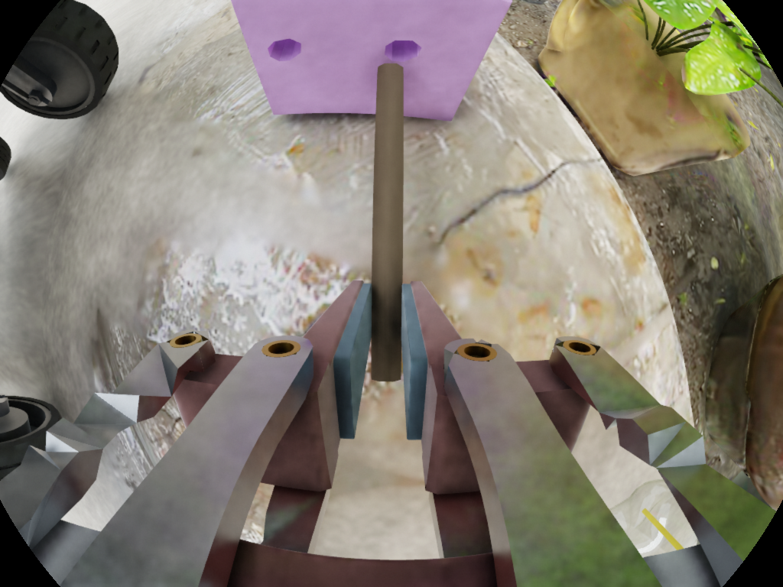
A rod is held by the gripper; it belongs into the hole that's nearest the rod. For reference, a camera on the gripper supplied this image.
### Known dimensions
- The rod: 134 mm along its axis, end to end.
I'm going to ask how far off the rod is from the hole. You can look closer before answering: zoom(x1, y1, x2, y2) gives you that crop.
zoom(320, 0, 470, 150)
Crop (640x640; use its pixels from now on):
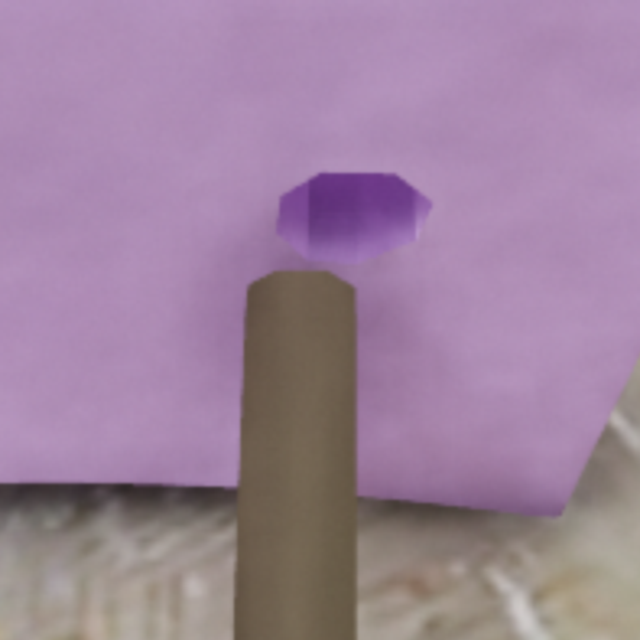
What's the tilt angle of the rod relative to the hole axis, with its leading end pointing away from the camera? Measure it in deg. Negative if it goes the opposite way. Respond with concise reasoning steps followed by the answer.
Leading end at (299, 297)
30 mm back along its center line: (295, 515)
If it were straight, that would be at (294, 504)
The difference has a component of 11.2 px further from the camera
At about 5.87 px/mm, that's 11.2 / 5.87 = 1.9 mm
Its back end leans asin(1.9 / 30) = 4° that way, so its leading end points nearer to the camera
Answer: -4
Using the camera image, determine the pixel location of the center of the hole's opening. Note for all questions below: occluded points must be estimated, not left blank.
(353, 218)
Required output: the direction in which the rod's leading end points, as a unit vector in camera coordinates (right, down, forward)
[0.01, -1.00, 0.01]
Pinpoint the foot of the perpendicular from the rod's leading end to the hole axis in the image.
(353, 298)
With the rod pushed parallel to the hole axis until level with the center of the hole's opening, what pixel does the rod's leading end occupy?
(302, 217)
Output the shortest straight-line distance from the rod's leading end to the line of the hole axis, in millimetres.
5.8
